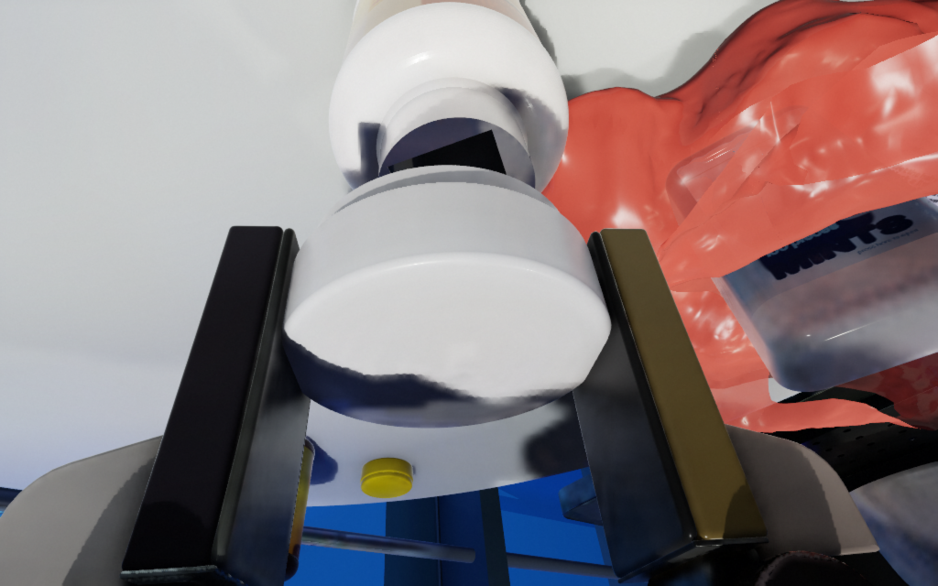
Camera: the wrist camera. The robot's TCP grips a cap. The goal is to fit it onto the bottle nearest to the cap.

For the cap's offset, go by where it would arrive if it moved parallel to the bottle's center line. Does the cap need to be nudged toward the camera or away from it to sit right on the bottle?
Away from it
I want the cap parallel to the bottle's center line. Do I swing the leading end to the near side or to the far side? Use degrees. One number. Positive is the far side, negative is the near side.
7
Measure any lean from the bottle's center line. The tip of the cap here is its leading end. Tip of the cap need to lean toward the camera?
No
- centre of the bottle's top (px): [457, 192]
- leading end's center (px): [443, 269]
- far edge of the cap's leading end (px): [452, 336]
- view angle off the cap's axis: 50 degrees
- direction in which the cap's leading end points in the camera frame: [-0.08, -0.79, 0.60]
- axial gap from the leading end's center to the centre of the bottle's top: 32.5 mm
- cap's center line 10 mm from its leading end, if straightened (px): [446, 322]
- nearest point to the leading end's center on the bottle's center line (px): [471, 310]
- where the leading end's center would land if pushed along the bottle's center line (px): [435, 152]
